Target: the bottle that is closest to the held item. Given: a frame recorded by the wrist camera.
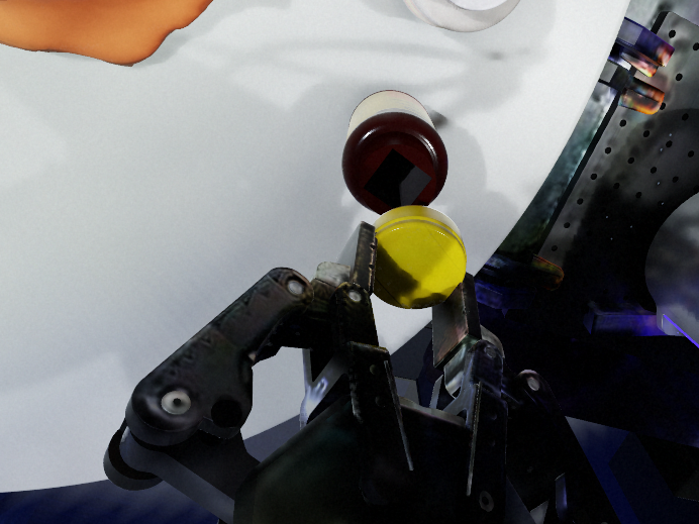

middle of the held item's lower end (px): (413, 249)
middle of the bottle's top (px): (397, 182)
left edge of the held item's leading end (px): (364, 254)
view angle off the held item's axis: 32 degrees
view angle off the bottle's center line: 17 degrees
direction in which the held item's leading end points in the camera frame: [-0.06, -0.56, 0.83]
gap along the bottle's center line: 23 mm
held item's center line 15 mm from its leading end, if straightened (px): (416, 265)
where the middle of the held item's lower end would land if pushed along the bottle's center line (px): (410, 227)
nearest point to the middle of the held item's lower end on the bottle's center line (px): (400, 200)

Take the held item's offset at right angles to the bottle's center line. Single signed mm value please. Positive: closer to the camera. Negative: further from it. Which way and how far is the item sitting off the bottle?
-21

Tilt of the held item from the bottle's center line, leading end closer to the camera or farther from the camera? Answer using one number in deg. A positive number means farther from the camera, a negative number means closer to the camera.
-7

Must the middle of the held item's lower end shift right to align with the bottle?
no
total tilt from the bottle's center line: 8 degrees
